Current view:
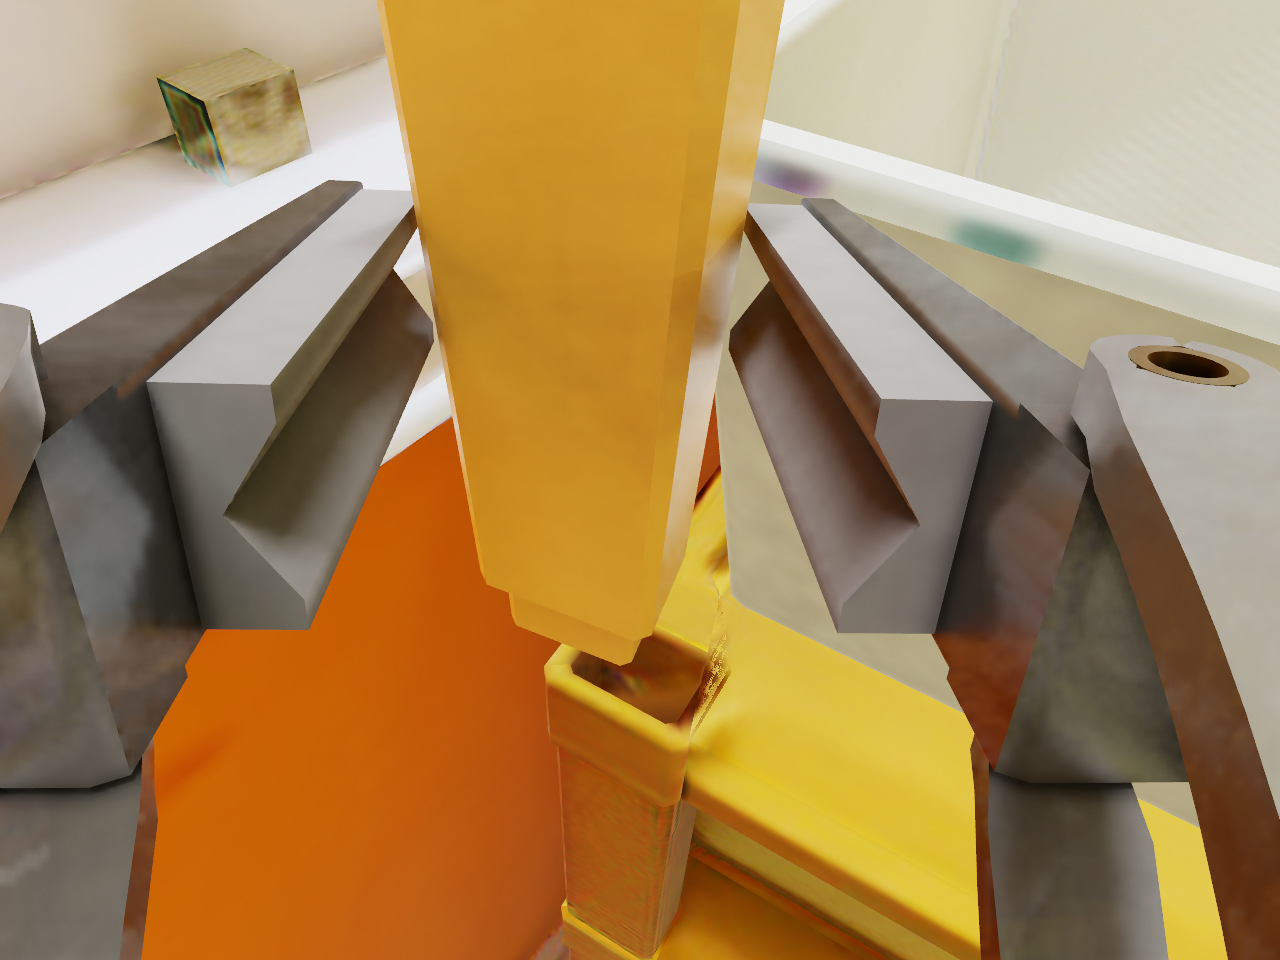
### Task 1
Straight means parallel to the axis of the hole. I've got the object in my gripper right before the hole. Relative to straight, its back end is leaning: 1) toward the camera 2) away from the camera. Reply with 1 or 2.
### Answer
1

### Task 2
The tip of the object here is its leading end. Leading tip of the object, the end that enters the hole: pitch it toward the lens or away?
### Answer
Toward the lens

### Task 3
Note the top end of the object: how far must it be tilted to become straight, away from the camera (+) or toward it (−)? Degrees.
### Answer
8°

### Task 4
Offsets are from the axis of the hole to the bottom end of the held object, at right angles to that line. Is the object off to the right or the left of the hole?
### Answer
It's off to the left.

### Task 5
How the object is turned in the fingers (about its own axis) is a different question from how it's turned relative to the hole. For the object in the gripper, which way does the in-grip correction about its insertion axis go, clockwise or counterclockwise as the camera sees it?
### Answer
counterclockwise

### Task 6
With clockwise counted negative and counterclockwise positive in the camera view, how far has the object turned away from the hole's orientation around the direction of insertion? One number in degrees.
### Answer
+9°
